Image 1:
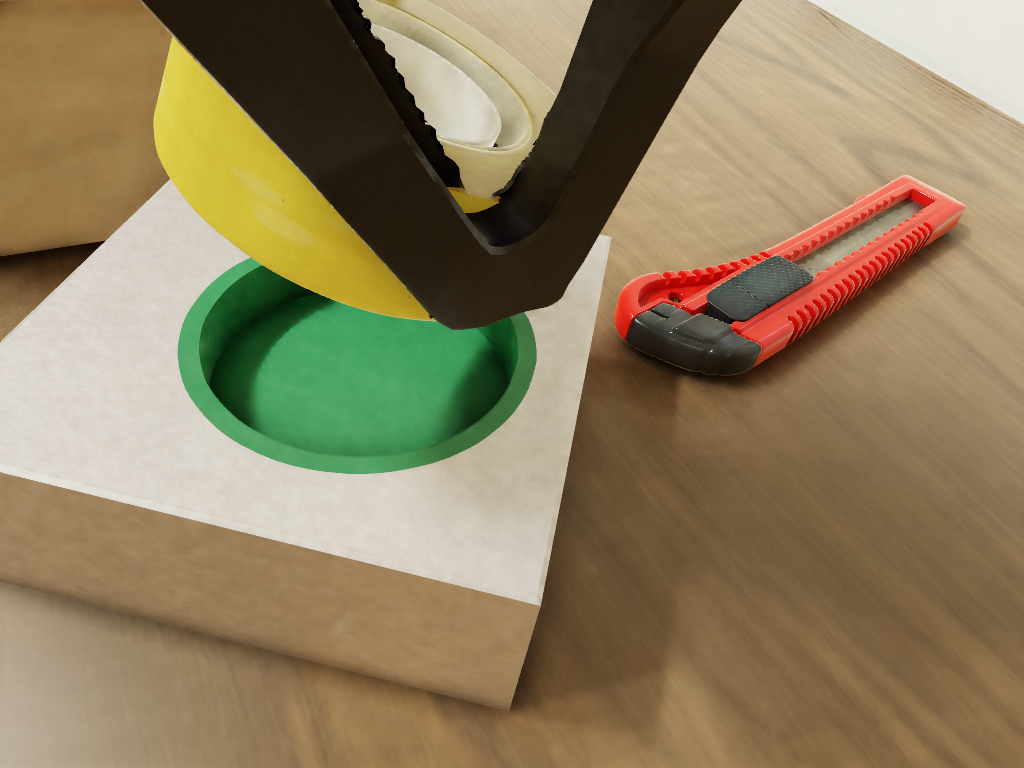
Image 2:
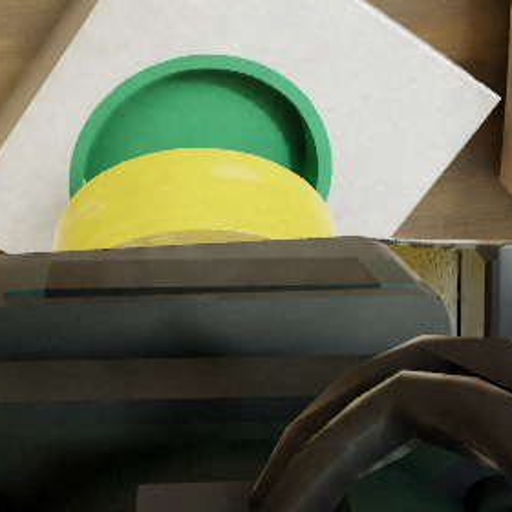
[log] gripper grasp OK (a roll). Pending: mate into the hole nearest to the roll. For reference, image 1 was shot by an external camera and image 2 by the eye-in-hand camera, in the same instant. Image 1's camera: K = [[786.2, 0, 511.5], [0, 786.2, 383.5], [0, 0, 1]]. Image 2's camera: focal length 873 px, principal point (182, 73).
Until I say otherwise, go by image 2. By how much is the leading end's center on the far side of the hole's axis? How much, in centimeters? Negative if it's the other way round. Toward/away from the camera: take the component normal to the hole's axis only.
-0.41

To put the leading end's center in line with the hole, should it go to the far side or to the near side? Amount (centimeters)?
Far side, 0.41 cm

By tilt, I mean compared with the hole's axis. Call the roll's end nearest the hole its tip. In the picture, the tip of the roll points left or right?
right

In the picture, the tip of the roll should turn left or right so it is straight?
left

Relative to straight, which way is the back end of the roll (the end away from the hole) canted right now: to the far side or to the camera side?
Far side

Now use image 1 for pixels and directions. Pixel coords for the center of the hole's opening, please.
(363, 335)

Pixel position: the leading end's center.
(359, 186)

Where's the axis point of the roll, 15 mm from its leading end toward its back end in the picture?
(400, 93)

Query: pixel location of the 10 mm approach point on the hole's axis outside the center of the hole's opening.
(363, 291)

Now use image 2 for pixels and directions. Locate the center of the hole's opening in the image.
(203, 179)

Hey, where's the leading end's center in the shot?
(195, 246)

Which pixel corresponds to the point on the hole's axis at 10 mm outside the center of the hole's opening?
(209, 198)

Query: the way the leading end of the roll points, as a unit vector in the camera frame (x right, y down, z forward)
[-0.02, -0.63, 0.77]

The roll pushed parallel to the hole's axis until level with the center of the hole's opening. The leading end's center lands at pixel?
(174, 171)

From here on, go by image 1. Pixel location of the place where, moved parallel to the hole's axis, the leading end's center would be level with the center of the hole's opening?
(360, 363)
